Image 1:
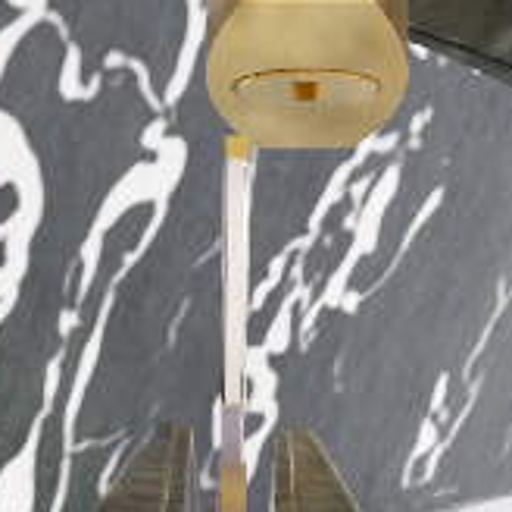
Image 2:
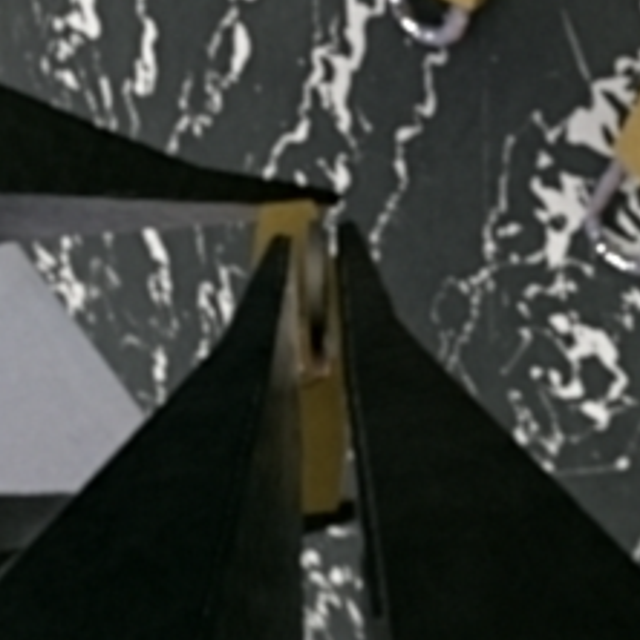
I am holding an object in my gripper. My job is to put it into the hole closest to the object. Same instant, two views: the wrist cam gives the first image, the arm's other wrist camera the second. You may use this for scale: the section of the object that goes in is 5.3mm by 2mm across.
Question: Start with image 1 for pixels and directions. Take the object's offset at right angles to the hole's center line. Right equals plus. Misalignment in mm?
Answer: -5.4 mm
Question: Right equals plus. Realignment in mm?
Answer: 5.4 mm
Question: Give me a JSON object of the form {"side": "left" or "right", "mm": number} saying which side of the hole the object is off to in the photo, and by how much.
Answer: {"side": "left", "mm": 5.4}
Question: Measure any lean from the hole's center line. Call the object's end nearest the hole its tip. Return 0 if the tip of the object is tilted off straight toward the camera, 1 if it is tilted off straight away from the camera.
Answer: 0
